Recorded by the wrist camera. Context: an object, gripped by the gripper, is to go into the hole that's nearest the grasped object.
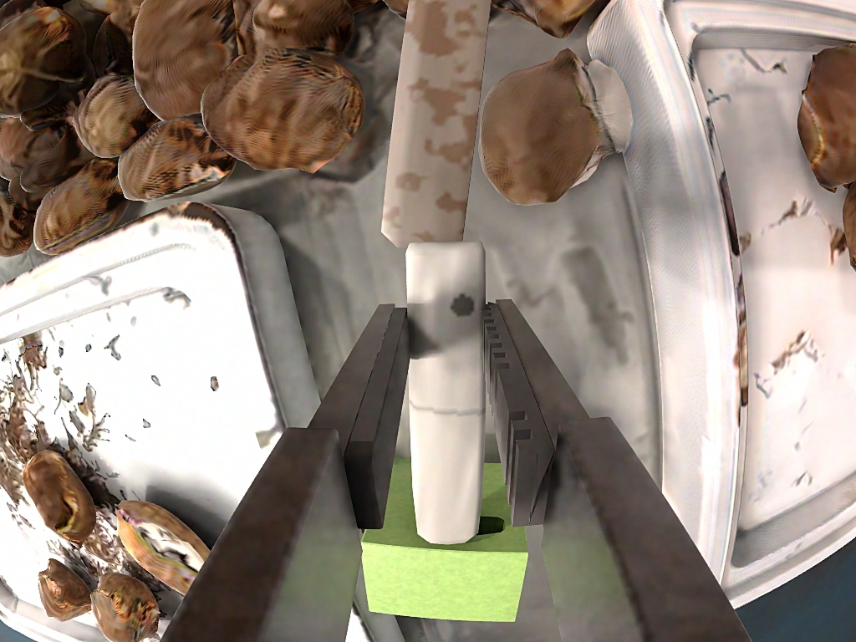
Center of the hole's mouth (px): (476, 525)
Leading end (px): (447, 539)
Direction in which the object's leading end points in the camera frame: [0.02, 0.91, 0.42]
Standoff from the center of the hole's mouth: 3 mm
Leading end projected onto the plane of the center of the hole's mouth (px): (447, 545)
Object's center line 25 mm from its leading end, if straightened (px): (449, 479)

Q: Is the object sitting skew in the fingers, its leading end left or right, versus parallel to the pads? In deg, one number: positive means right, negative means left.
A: -2

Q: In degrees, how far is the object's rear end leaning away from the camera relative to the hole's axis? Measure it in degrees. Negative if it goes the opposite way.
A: -12

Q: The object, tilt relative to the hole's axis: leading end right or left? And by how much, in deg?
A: 0°

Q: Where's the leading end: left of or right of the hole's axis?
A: Left

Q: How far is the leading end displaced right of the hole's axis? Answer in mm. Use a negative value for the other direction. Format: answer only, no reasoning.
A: -10

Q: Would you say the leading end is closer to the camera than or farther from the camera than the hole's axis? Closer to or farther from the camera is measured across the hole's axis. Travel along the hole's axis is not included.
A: Closer

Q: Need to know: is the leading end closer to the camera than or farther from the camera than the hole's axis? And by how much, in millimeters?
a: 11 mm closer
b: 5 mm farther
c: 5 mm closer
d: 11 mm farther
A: a
